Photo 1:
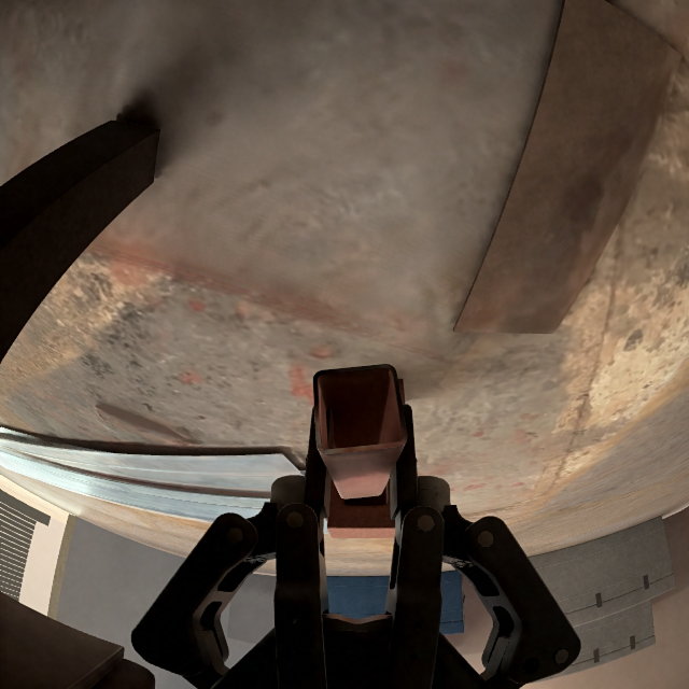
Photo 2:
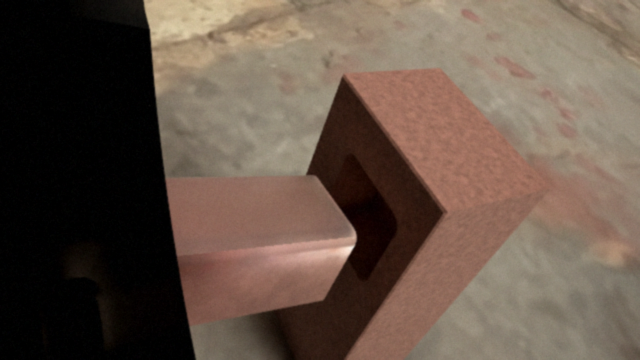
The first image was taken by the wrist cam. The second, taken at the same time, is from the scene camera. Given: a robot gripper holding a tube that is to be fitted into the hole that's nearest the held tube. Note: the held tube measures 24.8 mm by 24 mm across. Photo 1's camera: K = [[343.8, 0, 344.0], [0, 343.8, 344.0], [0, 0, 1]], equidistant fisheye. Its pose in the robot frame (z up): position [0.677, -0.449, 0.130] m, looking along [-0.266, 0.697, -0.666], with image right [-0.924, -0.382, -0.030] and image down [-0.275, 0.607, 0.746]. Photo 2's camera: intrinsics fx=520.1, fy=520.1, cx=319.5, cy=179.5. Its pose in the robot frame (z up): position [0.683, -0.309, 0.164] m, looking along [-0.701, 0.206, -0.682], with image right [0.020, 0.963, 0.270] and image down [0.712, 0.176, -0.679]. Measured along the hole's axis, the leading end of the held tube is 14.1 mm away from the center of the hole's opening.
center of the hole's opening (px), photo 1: [365, 483]
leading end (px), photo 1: [359, 476]
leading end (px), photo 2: [316, 237]
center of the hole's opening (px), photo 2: [356, 218]
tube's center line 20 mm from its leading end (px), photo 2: [247, 244]
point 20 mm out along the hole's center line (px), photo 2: [291, 232]
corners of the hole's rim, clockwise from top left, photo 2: [349, 148], [401, 224], [363, 286], [321, 213]
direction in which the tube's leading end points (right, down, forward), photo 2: [0.81, -0.02, 0.59]
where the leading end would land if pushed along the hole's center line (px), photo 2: [362, 227]
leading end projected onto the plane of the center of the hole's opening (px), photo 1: [359, 483]
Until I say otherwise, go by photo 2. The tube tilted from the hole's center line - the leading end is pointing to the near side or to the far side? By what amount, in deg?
8° to the far side
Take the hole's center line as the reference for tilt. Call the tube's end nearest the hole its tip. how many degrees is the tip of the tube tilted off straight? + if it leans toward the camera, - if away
-8°
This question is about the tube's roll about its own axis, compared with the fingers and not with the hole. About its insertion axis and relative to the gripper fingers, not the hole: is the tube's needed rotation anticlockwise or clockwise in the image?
clockwise
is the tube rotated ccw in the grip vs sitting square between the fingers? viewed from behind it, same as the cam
yes
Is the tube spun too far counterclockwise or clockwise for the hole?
Counterclockwise
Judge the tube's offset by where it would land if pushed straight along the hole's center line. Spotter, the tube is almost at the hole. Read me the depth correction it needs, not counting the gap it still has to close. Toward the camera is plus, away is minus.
-2 mm
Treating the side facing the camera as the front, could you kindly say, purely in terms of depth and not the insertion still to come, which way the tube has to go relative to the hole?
Toward the back
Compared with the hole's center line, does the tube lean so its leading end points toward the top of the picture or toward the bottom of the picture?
down
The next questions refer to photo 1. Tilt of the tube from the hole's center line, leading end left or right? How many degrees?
0°
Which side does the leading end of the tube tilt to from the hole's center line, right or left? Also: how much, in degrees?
0°
